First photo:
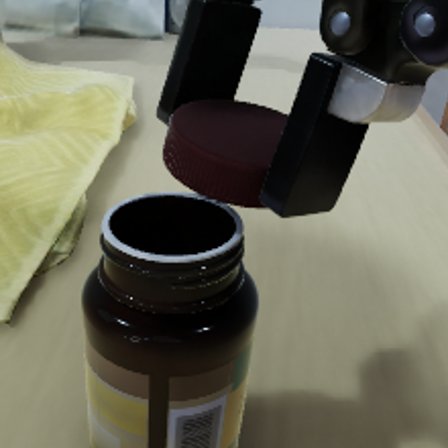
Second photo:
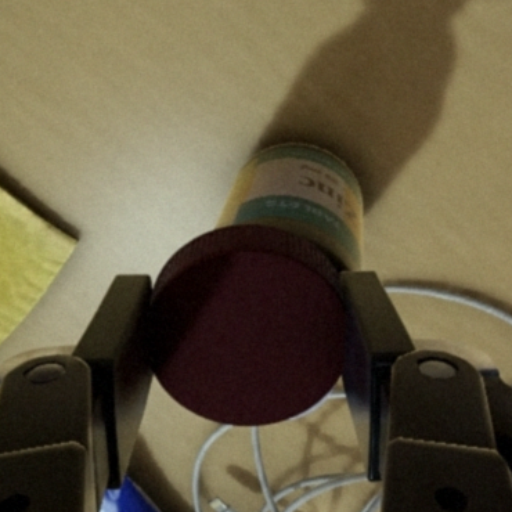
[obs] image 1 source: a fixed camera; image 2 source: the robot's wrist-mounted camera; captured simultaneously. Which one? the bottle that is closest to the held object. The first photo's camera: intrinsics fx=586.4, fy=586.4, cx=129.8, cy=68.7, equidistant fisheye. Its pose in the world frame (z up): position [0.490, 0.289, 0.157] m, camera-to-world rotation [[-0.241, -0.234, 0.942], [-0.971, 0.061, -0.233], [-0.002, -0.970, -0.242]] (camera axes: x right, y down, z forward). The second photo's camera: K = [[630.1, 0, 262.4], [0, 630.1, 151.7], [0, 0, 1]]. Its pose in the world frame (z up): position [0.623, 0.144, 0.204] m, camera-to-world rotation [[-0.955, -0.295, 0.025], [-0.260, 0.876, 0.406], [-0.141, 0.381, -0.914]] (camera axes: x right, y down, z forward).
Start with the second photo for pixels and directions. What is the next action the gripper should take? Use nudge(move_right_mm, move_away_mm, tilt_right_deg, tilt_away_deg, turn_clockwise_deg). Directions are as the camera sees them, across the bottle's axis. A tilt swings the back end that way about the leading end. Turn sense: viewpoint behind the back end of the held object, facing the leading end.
nudge(5.8, 21.1, -8, 6, 0)
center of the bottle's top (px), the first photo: (172, 222)
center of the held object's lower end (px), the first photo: (239, 166)
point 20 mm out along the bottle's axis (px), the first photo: (174, 147)
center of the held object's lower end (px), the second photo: (248, 313)
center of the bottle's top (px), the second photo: (263, 365)
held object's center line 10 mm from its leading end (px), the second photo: (247, 342)
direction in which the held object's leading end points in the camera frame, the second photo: [-0.01, -0.32, 0.95]
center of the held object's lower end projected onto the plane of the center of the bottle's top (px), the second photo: (255, 287)
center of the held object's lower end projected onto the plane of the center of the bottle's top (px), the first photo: (237, 198)
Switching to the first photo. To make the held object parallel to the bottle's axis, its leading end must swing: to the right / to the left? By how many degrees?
right, 8.5°
